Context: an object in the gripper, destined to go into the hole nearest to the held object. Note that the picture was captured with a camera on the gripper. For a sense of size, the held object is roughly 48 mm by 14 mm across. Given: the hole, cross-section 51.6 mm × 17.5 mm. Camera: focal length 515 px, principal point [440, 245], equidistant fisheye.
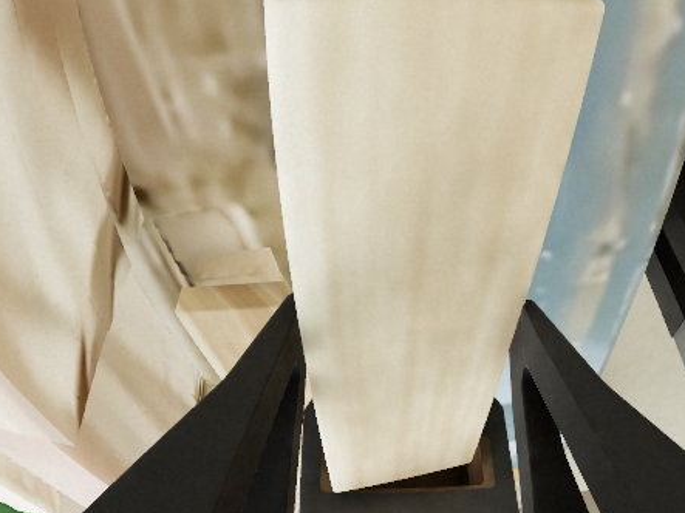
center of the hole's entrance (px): [407, 464]
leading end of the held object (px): [399, 461]
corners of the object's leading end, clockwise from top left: [325, 457], [459, 429], [472, 463], [334, 494]
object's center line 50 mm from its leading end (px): [404, 384]
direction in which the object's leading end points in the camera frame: [-0.09, 0.74, 0.66]
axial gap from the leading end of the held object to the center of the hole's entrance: 1.9 mm
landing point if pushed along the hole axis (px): [399, 463]
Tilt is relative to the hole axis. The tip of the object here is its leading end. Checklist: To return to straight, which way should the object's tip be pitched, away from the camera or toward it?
The tip should be pitched 4° away from the camera.
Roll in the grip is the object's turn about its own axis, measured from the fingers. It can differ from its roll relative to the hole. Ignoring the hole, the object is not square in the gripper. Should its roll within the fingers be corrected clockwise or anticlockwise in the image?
Clockwise
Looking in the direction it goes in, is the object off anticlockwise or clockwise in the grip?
anticlockwise
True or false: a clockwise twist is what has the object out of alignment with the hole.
False
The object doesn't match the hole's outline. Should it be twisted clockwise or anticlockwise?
clockwise
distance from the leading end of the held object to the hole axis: 2.8 mm
